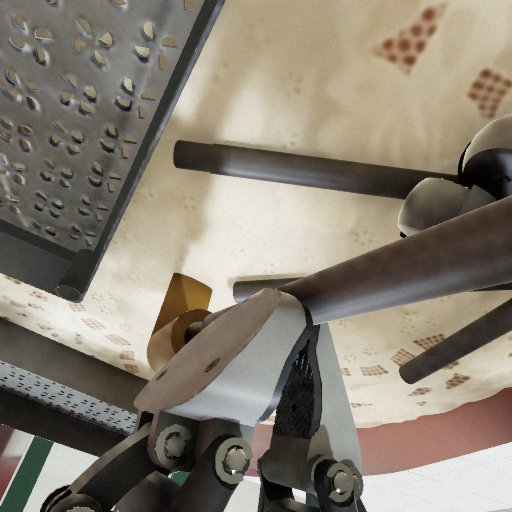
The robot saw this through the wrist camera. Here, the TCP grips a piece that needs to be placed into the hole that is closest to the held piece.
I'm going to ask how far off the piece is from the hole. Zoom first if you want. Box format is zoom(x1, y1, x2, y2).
zoom(140, 280, 240, 380)
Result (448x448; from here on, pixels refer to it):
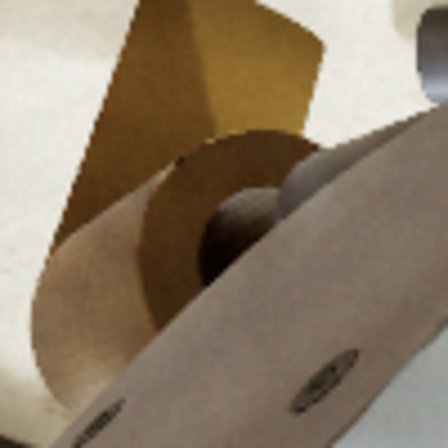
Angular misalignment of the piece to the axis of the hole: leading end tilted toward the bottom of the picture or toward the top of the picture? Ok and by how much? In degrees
3.7 degrees up
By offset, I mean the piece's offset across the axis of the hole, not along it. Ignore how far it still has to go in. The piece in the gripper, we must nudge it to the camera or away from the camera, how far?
Away from the camera, 2 mm.
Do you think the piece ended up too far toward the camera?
Yes
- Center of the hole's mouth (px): (269, 260)
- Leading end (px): (340, 221)
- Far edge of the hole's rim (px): (331, 230)
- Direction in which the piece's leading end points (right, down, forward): [-0.47, 0.27, 0.84]
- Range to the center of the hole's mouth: 20.5 cm
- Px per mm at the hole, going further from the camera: 9.0
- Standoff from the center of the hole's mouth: 25 mm
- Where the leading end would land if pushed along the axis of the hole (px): (255, 263)
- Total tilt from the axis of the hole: 3.7 degrees
